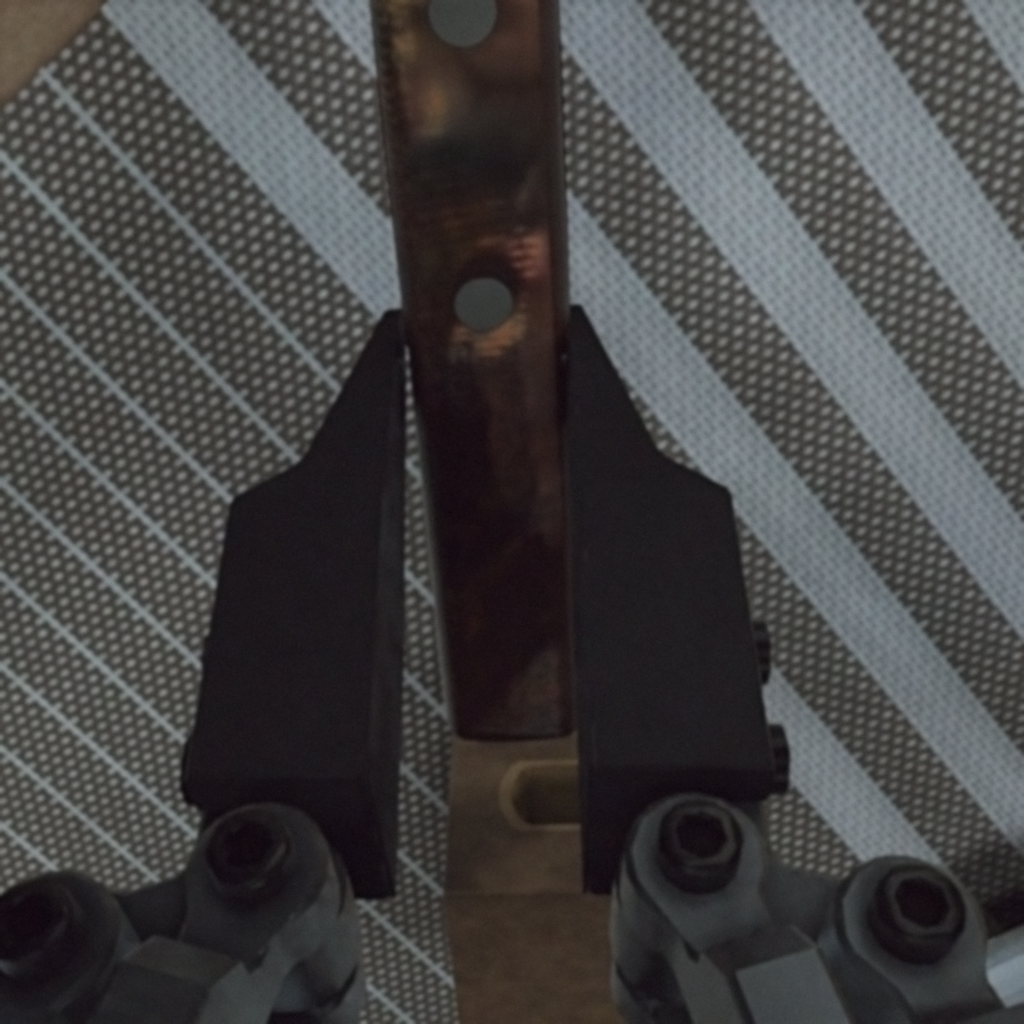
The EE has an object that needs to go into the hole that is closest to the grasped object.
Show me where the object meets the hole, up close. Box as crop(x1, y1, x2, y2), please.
crop(190, 250, 820, 880)
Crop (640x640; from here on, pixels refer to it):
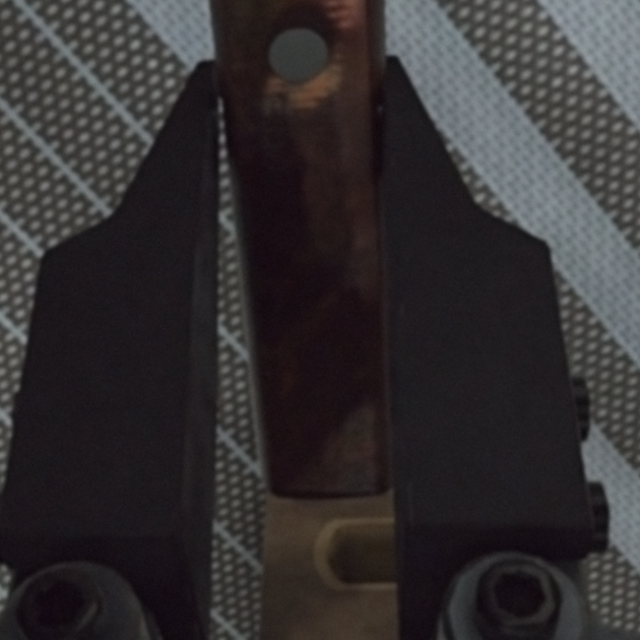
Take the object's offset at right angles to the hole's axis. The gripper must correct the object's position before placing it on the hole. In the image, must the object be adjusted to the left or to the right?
To the right
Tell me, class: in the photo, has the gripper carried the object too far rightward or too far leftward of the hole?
It has carried it too far leftward.
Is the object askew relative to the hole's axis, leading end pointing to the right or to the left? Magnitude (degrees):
0.4 degrees right
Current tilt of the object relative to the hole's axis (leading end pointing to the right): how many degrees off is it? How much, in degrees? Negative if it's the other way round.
0.4
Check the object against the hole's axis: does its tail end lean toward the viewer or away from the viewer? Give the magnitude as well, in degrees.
0.4 degrees toward
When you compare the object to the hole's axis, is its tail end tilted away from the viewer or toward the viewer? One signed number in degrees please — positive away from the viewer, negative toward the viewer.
-0.4
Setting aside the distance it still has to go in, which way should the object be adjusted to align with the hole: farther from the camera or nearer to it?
Farther
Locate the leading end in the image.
[330, 479]
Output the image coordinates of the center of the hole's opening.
[394, 552]
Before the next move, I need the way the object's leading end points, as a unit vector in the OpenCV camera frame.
[0.05, 0.80, 0.60]
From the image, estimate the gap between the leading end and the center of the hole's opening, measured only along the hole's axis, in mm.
17
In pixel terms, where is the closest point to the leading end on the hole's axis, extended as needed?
[393, 466]
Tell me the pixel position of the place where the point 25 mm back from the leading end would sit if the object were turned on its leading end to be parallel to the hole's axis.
[322, 330]
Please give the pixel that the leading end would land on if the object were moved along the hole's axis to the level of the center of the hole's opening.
[335, 564]
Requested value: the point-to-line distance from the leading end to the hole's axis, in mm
8
